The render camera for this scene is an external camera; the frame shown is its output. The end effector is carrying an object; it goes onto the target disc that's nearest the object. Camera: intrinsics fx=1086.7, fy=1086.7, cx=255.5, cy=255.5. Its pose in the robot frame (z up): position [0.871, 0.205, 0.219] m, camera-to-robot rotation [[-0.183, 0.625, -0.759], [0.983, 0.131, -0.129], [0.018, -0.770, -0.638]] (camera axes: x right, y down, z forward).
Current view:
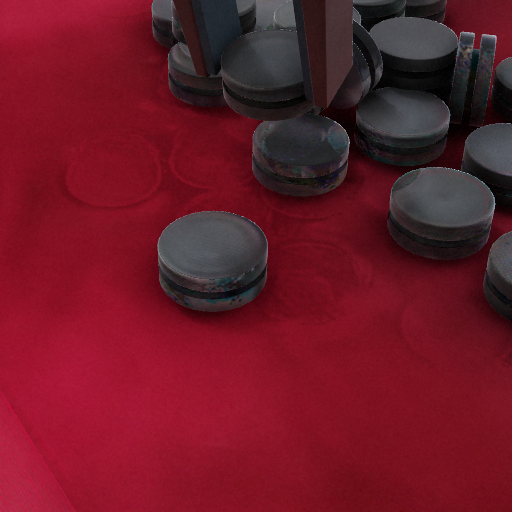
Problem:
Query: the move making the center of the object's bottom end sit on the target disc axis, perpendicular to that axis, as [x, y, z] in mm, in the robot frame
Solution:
[-5.0, 9.2, 0.0]
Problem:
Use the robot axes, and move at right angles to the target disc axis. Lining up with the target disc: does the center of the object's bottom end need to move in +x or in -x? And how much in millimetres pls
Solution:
-x, 5 mm
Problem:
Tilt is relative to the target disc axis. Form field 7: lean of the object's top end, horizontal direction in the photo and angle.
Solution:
Left, 3°
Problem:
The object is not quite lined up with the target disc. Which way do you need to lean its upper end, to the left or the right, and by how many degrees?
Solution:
To the right, 3°
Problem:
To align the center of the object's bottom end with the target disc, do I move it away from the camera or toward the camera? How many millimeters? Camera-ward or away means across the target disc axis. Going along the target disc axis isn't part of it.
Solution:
away, 4 mm
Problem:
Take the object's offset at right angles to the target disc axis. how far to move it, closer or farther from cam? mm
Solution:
farther, 4 mm
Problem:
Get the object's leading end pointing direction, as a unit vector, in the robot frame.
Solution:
[-0.10, 0.05, -0.99]
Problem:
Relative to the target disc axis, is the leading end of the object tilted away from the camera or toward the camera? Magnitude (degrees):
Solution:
away, 6°
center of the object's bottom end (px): (273, 90)
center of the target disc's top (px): (301, 137)
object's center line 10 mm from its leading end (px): (272, 65)
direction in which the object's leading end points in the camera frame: [0.05, 0.71, 0.71]
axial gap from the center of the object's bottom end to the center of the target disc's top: 20 mm
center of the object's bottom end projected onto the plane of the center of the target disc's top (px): (272, 142)
